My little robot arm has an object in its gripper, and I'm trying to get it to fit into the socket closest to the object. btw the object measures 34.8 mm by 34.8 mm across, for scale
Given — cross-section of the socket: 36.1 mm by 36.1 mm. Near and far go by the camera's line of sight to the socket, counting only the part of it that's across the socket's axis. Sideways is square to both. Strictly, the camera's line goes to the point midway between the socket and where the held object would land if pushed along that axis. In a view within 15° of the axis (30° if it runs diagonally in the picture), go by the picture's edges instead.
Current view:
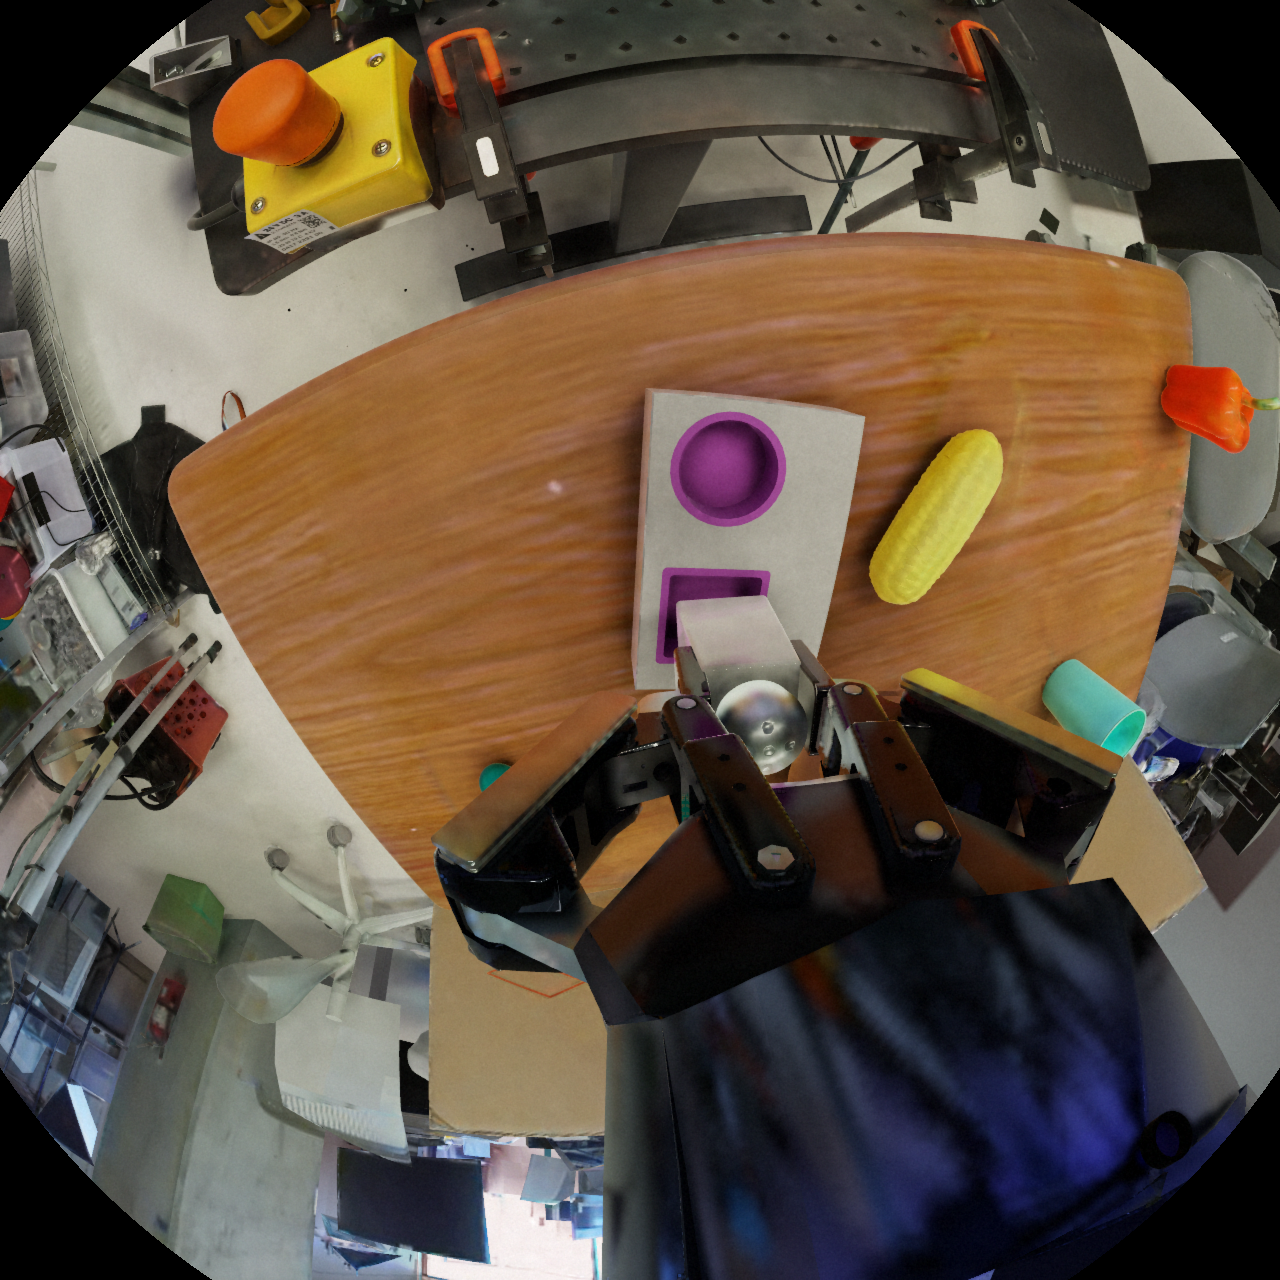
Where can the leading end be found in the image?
(722, 640)

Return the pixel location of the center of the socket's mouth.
(712, 618)

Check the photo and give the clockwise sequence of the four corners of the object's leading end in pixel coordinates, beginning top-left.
(675, 600), (766, 594), (765, 677), (679, 684)

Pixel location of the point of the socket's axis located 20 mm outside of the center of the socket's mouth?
(722, 644)

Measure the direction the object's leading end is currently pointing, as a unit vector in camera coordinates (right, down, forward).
[-0.01, -0.36, 0.93]

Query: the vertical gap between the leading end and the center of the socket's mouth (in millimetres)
7.6 mm

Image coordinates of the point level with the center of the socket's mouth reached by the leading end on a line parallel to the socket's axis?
(718, 630)

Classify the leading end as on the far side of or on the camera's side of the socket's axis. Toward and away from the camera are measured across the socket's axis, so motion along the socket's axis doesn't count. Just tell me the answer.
far side

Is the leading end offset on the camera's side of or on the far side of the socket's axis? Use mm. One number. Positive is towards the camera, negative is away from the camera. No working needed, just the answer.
-6.4

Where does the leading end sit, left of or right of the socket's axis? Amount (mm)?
right, 0.5 mm

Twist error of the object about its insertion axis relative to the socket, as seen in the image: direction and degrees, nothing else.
counterclockwise 7°

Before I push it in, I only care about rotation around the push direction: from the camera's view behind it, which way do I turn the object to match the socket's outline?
Clockwise

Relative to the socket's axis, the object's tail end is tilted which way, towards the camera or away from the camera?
towards

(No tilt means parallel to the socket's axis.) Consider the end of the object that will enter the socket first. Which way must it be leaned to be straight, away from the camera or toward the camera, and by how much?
Toward the camera, 10°
